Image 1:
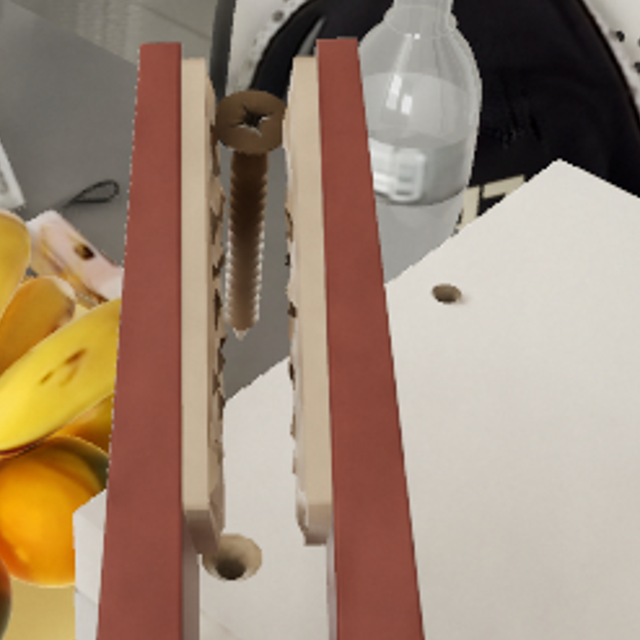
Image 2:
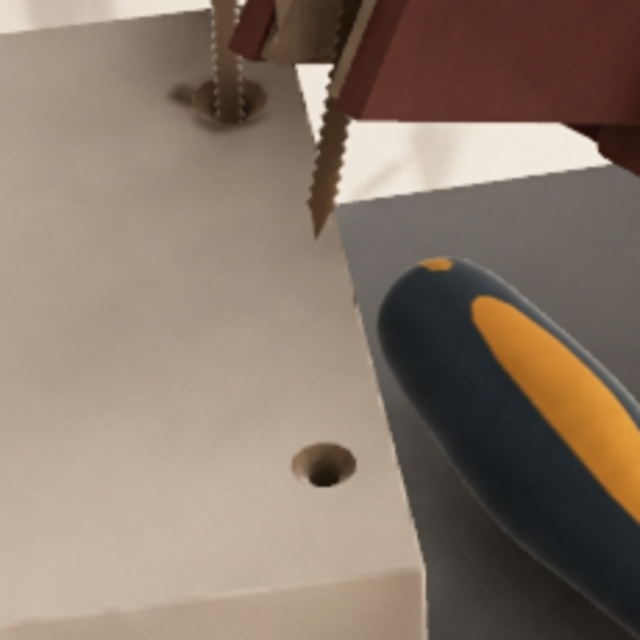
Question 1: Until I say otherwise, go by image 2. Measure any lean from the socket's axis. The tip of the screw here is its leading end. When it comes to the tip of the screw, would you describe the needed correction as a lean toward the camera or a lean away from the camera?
Away

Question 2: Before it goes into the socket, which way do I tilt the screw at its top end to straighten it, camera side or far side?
Camera side

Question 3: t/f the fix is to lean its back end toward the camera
true

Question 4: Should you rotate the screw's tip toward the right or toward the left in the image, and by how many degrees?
Toward the right, 10°

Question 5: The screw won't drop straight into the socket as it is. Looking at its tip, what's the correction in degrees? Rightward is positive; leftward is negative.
+10°

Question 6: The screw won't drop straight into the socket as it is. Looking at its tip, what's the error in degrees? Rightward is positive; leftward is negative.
-10°
